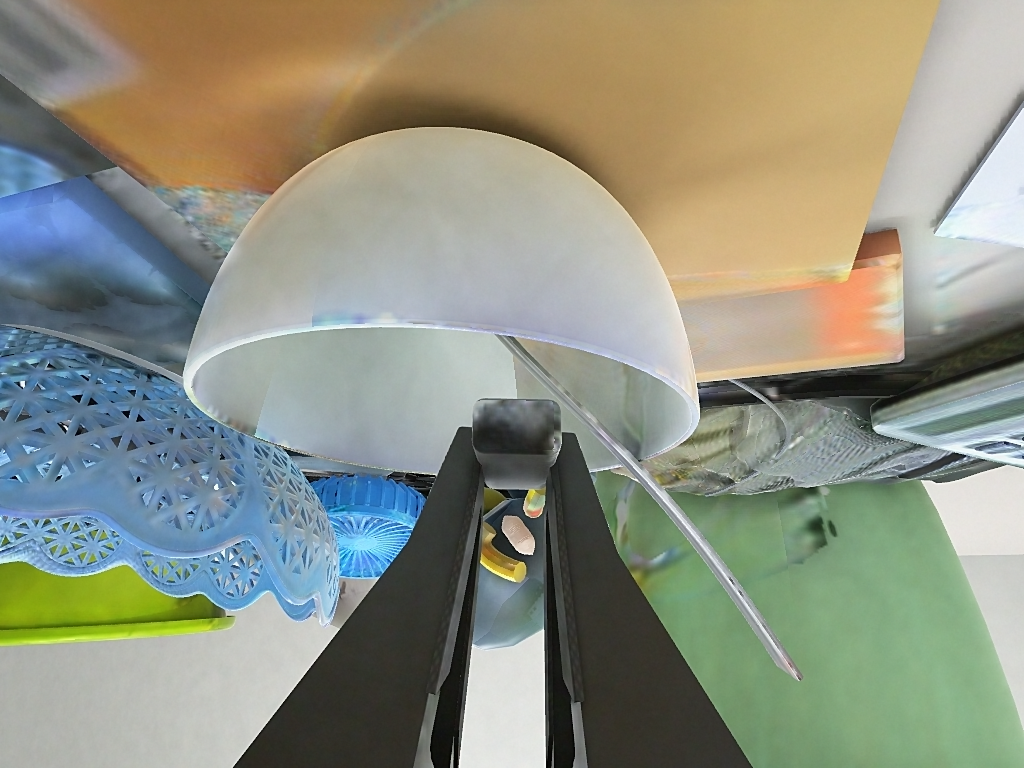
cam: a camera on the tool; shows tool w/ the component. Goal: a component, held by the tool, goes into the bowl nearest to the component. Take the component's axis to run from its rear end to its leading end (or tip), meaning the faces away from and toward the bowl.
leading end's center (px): (516, 428)
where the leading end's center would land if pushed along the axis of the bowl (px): (516, 408)
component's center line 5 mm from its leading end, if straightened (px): (515, 453)
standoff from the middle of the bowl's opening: 4 mm
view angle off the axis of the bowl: 74 degrees
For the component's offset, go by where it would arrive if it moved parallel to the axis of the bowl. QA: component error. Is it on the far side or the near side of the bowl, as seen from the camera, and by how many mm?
Near side, 15 mm
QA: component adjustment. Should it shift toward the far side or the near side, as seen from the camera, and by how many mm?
Far side, 15 mm
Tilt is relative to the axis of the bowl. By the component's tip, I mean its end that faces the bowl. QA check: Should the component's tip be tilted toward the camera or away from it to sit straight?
The tip should be tilted 4° away from the camera.
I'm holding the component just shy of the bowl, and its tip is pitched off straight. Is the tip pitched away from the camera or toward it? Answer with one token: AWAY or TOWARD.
TOWARD
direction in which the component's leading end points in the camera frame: [0.02, -0.96, 0.27]
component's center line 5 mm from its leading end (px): (515, 454)
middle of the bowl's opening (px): (451, 426)
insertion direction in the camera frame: [0.03, -0.94, 0.34]
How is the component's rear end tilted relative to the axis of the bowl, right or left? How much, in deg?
right, 1 degree
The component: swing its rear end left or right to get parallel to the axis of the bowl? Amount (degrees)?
left, 1 degree
